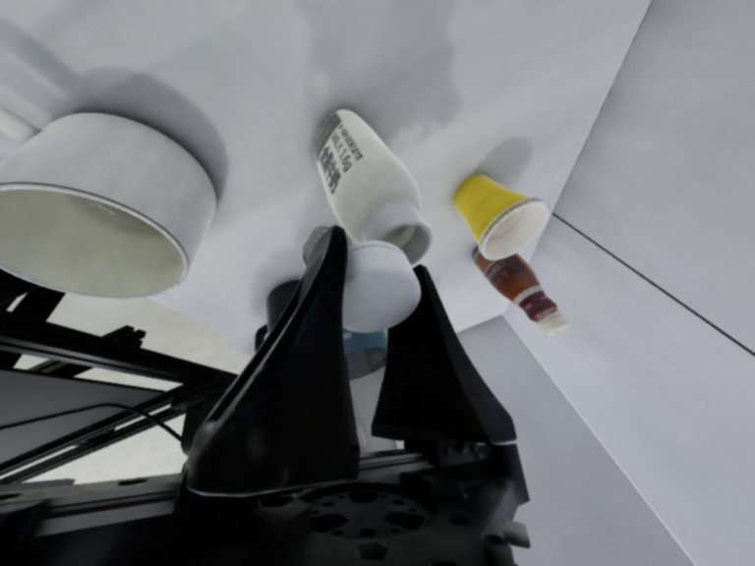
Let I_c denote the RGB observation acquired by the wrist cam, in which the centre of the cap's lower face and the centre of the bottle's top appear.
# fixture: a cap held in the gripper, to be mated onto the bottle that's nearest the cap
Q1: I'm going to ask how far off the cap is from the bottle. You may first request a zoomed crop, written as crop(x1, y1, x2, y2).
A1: crop(240, 70, 490, 320)
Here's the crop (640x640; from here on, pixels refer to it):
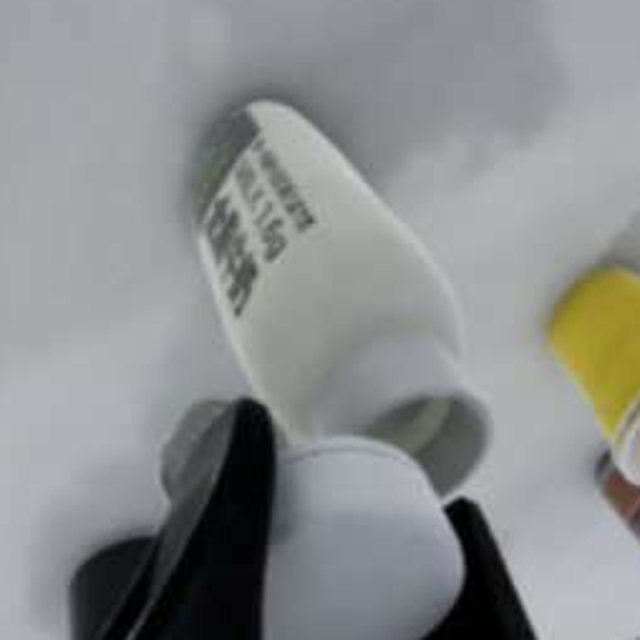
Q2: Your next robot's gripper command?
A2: Swing the cap's back end 10° farther from the camera, pivoting on its leading end. Move the cap 20.7 mm right and 8.5 mm farther from the camera. Then slide it straight on.
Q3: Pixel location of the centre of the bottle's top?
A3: (417, 458)
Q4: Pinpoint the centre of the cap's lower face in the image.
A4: (330, 530)
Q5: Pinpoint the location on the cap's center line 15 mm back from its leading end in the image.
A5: (348, 589)
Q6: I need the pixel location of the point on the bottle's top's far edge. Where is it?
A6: (433, 505)
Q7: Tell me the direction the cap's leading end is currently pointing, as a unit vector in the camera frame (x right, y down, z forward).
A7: [-0.22, -0.66, 0.72]
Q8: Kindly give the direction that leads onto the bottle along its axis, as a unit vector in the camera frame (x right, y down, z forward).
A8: [-0.30, -0.74, 0.60]
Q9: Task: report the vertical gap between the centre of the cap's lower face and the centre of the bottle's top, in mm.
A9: 14.5 mm
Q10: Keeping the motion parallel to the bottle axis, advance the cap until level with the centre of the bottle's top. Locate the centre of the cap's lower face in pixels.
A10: (310, 476)
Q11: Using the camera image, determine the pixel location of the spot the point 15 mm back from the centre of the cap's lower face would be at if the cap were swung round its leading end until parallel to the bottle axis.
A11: (355, 596)
